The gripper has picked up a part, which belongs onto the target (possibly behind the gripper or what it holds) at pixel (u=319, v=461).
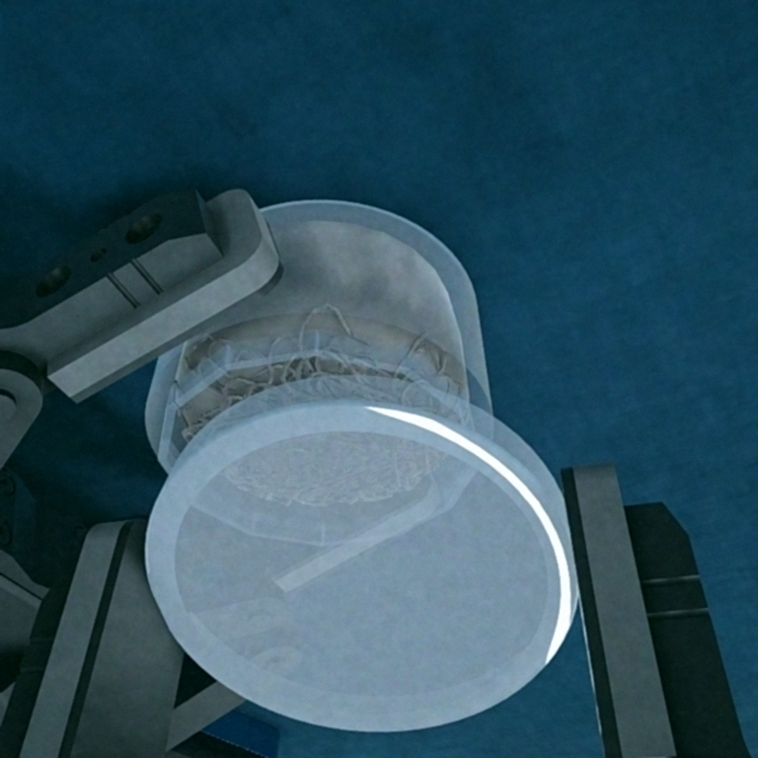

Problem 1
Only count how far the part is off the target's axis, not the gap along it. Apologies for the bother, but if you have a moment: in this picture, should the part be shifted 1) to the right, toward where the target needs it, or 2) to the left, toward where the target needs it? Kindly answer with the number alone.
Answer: 2
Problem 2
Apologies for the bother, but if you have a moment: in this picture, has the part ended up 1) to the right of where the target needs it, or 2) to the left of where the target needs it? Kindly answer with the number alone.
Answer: 1
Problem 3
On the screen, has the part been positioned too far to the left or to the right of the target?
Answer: It has been positioned too far to the right.
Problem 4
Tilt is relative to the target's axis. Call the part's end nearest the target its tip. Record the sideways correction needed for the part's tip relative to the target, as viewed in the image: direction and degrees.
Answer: Left, 6°
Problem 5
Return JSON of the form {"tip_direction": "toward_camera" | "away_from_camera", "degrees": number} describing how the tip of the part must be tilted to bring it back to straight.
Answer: {"tip_direction": "toward_camera", "degrees": 18}
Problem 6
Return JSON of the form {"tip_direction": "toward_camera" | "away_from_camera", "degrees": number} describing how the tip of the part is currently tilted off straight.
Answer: {"tip_direction": "away_from_camera", "degrees": 18}
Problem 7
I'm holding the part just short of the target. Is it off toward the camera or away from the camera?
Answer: It's off toward the camera.
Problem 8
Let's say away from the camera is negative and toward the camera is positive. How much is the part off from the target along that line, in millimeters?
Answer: +6 mm
